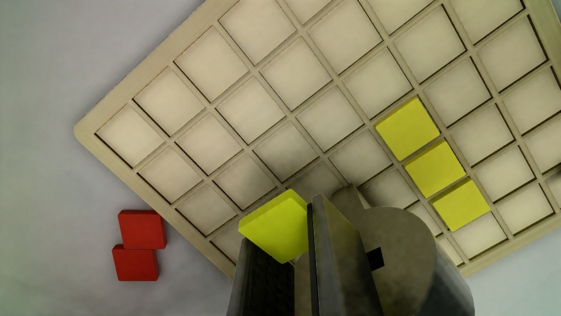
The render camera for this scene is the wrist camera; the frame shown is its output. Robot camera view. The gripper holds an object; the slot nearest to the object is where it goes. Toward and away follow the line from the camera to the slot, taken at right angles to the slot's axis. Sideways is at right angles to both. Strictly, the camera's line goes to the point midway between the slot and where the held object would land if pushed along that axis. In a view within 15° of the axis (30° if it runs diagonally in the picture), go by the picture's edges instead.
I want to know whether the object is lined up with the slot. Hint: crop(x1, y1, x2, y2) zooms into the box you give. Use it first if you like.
crop(250, 106, 460, 316)
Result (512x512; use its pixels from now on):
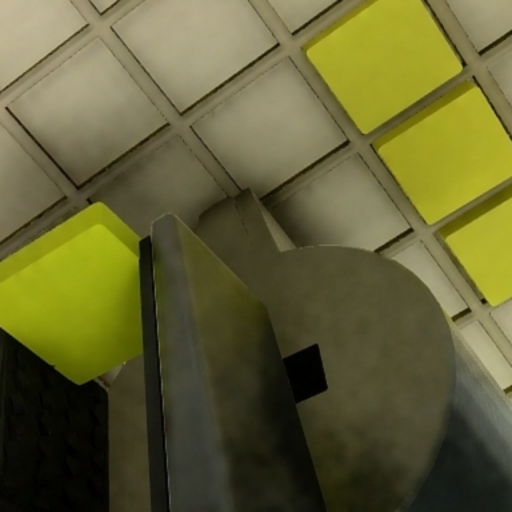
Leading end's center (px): (139, 342)
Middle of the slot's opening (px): (241, 401)
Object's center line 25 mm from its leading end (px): (32, 252)
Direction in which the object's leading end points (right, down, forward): [0.65, 0.63, 0.43]
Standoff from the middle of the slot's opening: 22.4 mm
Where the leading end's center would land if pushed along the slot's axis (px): (219, 429)

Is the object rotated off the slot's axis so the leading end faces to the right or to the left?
Right

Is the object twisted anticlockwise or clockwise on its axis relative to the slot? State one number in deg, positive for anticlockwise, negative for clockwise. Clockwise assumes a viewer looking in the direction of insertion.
-1

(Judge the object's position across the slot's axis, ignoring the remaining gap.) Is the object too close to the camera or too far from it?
Too close

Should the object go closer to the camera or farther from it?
Farther

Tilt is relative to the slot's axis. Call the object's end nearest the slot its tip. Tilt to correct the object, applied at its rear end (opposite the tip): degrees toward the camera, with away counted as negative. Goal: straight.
-7°

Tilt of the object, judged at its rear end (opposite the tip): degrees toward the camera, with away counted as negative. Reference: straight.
7°
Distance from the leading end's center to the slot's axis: 6.0 mm
